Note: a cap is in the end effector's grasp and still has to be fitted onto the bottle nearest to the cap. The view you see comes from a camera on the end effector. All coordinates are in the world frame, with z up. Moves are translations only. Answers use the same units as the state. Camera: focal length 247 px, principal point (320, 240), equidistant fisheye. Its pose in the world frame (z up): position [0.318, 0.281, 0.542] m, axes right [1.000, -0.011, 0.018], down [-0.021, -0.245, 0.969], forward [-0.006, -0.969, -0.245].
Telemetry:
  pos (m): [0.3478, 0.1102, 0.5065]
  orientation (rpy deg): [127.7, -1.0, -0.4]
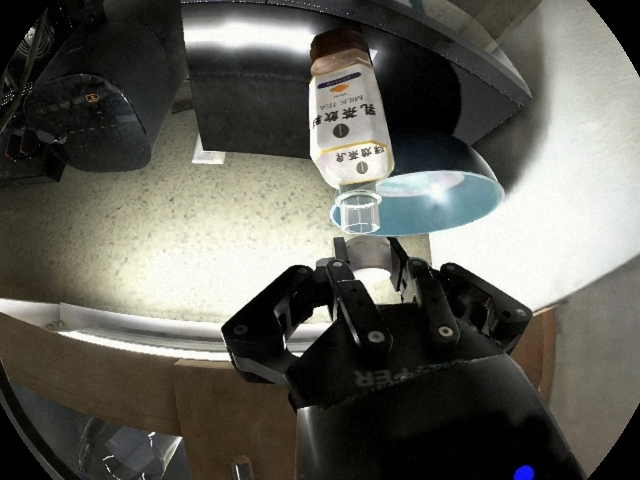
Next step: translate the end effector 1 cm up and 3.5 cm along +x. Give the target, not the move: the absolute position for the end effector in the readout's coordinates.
[0.3828, 0.1102, 0.5165]
